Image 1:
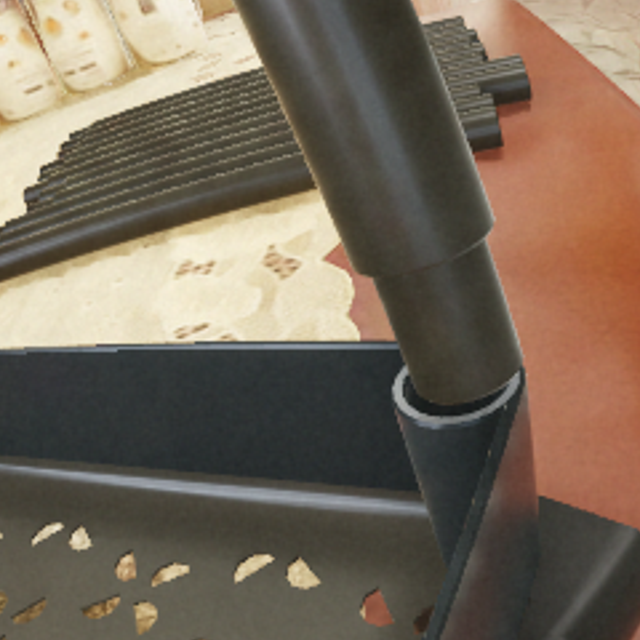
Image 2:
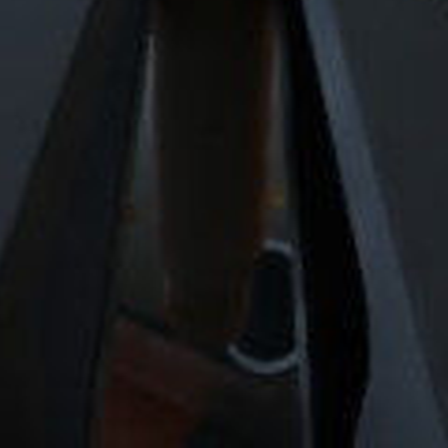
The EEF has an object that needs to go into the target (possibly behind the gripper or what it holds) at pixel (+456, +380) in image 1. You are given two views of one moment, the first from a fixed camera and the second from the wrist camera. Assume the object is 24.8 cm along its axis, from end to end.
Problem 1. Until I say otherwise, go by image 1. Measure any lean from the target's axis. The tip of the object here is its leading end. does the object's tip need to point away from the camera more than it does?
yes

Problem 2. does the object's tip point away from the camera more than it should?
no

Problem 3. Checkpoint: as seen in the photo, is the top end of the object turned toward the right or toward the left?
left

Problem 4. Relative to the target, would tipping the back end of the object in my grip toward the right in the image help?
Yes

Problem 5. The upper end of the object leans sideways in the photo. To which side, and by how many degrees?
Left, 5.9°

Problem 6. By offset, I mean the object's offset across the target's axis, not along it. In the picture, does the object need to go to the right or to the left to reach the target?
It needs to go to the left.

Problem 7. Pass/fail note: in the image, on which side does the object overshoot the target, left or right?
Right

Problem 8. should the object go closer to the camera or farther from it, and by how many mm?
farther from the camera, 9 mm
